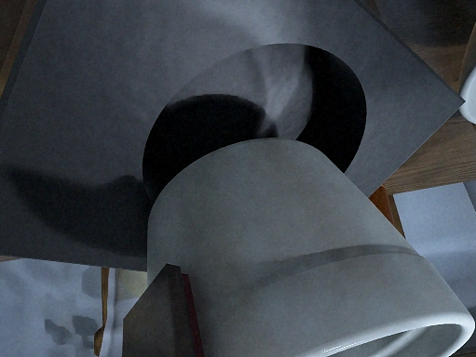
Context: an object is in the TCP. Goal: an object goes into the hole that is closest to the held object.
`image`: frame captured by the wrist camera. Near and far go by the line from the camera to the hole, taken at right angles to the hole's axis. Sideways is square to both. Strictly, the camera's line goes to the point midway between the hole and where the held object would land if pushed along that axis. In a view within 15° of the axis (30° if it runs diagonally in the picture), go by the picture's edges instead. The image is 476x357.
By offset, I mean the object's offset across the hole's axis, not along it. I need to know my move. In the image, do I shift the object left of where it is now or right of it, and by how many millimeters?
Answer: Right of it, 14.1 mm
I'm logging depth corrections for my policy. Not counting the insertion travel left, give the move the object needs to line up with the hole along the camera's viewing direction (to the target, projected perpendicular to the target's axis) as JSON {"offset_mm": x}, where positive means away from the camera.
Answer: {"offset_mm": -16.1}
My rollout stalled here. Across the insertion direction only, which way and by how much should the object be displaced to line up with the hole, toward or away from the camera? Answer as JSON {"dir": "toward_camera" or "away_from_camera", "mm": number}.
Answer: {"dir": "toward_camera", "mm": 16.1}
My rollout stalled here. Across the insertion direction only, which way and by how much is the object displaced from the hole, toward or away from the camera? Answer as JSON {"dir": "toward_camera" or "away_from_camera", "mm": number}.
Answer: {"dir": "away_from_camera", "mm": 16.1}
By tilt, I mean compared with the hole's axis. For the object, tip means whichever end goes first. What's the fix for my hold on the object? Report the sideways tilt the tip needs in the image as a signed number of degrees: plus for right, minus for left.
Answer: -3°
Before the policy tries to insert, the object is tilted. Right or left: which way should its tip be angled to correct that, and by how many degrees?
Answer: Left, 3 degrees
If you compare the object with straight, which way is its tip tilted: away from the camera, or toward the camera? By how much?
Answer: Toward the camera, 3 degrees
